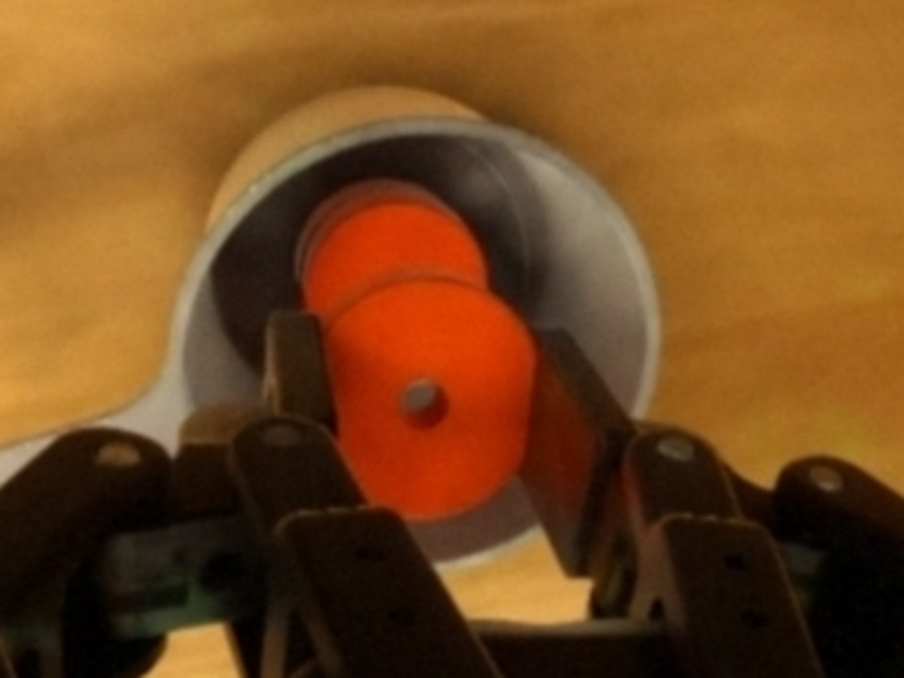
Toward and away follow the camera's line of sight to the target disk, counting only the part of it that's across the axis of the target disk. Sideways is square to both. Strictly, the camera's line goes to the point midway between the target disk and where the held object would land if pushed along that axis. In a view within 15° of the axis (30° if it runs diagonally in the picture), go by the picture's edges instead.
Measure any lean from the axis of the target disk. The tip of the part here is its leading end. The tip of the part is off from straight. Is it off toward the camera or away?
away
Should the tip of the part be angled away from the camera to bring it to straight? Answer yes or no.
no
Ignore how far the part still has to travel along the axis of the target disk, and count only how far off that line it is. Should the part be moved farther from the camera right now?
Yes
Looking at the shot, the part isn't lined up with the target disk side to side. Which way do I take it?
Right
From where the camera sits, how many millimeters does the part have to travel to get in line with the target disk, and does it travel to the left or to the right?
3.3 mm, to the right
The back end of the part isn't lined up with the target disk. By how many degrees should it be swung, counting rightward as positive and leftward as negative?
-5°
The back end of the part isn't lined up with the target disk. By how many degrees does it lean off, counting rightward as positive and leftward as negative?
+5°
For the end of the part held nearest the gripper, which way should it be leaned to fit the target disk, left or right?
left
